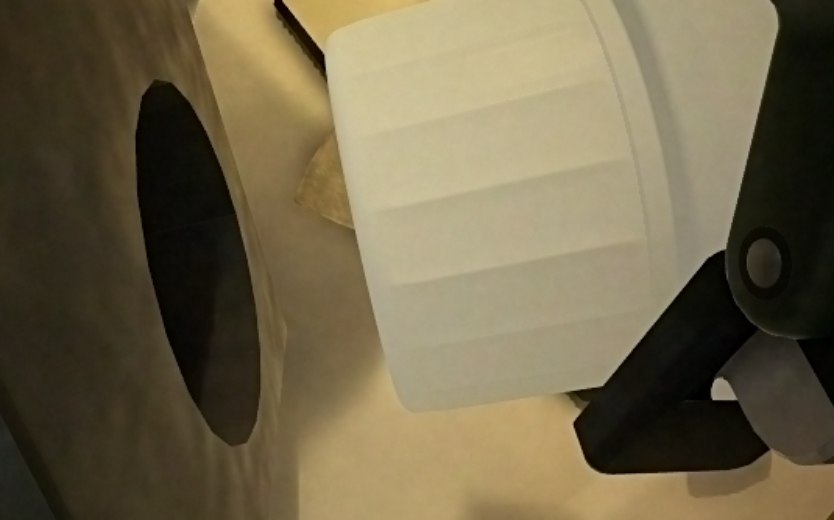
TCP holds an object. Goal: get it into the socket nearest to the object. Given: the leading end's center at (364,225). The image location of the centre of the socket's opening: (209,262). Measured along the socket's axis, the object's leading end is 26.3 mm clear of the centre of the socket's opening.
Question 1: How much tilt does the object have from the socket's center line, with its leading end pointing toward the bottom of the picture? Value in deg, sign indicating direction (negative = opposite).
0
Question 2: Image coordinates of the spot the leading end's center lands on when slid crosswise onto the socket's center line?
(367,227)
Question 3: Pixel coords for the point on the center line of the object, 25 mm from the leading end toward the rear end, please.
(532,189)
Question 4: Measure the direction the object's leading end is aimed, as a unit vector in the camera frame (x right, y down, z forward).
[-0.96, 0.20, 0.18]
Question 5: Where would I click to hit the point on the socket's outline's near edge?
(150,275)
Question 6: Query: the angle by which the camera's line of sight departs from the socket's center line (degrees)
75
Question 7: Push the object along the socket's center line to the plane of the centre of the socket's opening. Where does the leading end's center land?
(201,261)
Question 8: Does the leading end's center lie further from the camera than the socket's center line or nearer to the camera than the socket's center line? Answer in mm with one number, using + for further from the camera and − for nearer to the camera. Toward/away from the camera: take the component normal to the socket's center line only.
-4.8
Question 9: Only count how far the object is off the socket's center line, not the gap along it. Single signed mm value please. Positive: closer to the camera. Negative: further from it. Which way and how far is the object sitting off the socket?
4.8
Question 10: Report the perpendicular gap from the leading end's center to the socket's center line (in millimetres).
4.8
